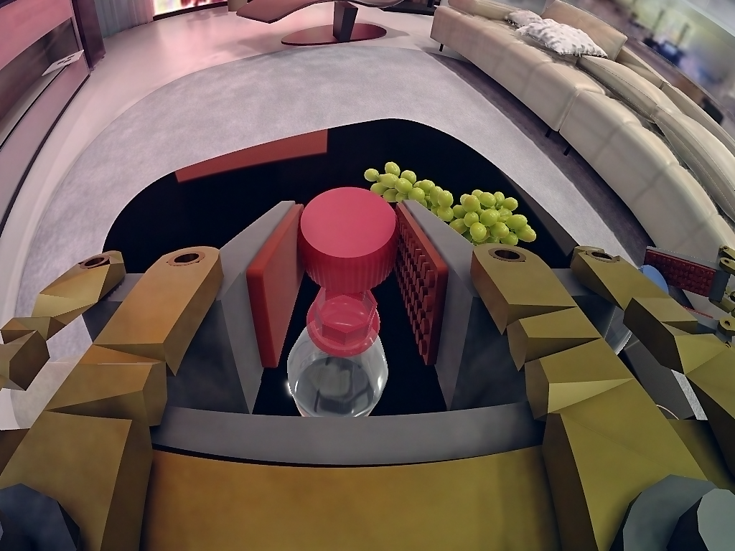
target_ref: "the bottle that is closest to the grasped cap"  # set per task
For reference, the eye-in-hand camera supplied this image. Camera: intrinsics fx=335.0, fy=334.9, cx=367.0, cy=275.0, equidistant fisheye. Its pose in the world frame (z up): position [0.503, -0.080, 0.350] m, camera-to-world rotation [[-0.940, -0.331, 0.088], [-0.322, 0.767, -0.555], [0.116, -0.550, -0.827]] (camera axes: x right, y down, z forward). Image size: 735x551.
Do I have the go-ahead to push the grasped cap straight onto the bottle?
No. Tilt the grasped cap's rear end 5° to the right, pivoting on its bottom. Shift the grasped cap 0.0010 m to the right and 0.0026 m toward the viewer. Then guide it straight on.

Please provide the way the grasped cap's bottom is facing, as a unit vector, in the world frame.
[-0.08, -0.05, -1.00]

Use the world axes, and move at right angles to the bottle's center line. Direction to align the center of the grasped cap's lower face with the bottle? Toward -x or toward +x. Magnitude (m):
-x, 0.0016 m

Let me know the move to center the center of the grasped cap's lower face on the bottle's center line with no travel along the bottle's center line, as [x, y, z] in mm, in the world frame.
[-1.6, 2.3, 0.0]

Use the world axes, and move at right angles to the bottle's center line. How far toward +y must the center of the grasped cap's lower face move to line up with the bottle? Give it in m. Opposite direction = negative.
0.0023
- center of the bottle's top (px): (345, 303)
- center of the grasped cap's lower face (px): (348, 252)
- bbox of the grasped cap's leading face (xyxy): [302, 217, 396, 293]
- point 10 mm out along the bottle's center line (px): (347, 290)
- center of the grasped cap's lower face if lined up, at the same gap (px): (351, 259)
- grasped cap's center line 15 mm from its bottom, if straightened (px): (352, 220)
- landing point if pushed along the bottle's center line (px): (343, 297)
